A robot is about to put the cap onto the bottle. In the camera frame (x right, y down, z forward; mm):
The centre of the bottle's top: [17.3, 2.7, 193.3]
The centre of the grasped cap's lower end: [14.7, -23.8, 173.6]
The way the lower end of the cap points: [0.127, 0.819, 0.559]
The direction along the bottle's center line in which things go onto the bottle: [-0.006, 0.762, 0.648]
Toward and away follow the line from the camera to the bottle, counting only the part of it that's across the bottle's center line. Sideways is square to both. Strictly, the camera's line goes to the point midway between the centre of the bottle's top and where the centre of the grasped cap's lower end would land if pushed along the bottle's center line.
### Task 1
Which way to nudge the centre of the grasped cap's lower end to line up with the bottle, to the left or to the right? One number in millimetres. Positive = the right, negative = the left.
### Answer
3.1
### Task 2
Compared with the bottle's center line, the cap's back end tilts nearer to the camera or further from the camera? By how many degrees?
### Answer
Further, 5.2 degrees
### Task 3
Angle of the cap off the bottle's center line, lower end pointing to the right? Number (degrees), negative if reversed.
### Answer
8.3
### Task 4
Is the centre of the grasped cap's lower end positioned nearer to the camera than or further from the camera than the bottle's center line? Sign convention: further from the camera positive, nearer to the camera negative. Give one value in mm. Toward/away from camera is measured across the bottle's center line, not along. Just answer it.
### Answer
1.8
